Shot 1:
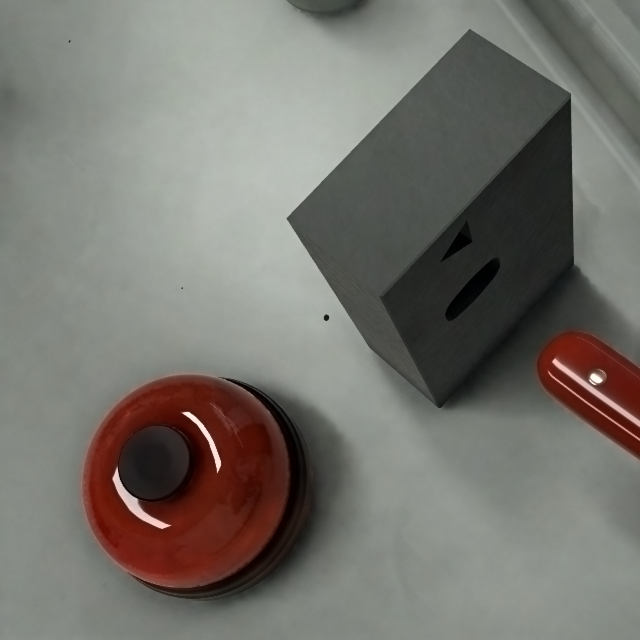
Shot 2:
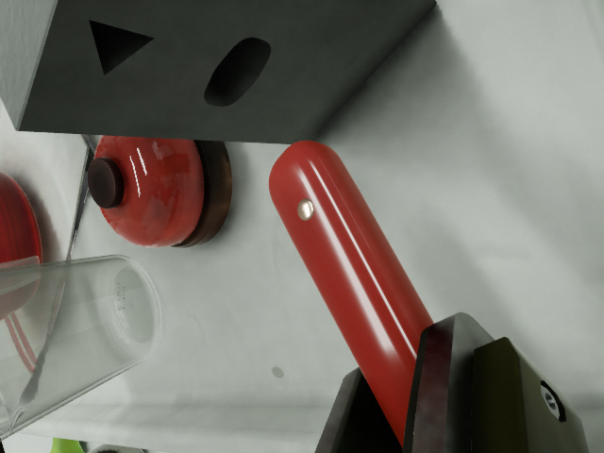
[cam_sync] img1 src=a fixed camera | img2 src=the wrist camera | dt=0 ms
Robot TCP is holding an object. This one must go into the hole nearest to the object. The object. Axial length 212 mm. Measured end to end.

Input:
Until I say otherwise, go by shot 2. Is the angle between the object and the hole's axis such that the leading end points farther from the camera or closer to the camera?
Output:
Farther
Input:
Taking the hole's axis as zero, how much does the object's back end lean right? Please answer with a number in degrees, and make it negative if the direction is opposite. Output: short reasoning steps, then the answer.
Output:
Leading end at [289, 151]
50 mm back along its center line: [399, 354]
If it were straight, that would be at [416, 341]
The difference has a component of 20.6 px left
At about 5.16 px/mm, that's 20.6 / 5.16 = 4.0 mm
Its back end leans asin(4.0 / 50) = 5° that way, so its leading end points right
Answer: -5
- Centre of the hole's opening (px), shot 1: [473, 289]
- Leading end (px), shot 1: [546, 347]
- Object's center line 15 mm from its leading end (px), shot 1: [593, 381]
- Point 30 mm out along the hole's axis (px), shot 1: [561, 359]
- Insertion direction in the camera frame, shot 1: [-0.68, -0.60, 0.41]
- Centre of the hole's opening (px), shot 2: [237, 74]
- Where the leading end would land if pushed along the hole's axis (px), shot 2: [238, 74]
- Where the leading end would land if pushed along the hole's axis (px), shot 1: [473, 289]
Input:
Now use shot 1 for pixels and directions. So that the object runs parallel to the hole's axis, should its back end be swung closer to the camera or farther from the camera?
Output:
Farther
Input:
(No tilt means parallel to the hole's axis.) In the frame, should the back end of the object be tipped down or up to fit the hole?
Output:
down
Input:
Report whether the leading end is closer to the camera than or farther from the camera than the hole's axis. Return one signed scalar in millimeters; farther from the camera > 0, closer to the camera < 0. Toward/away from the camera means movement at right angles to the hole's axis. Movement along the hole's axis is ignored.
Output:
0.2
